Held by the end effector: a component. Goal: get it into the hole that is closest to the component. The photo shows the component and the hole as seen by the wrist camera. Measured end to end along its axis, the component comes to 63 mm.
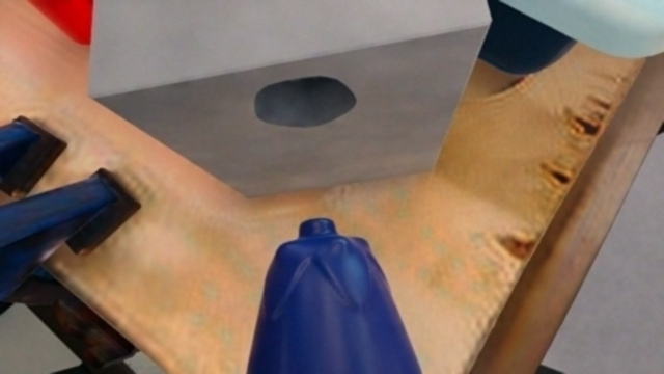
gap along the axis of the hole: 31.4 mm
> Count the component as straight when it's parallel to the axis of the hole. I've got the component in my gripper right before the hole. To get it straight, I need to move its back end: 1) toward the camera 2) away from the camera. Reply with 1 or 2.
1
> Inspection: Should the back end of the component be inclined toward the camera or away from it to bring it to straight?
The back end should be inclined 3° toward the camera.
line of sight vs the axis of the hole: 62°
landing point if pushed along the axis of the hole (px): [301, 79]
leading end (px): [316, 219]
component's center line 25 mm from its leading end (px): [330, 353]
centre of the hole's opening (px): [304, 105]
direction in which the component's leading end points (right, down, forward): [-0.11, -0.97, 0.22]
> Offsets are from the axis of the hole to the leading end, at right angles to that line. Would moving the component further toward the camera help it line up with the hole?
No
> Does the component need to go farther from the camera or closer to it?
Farther from the camera, by 12.0 mm.
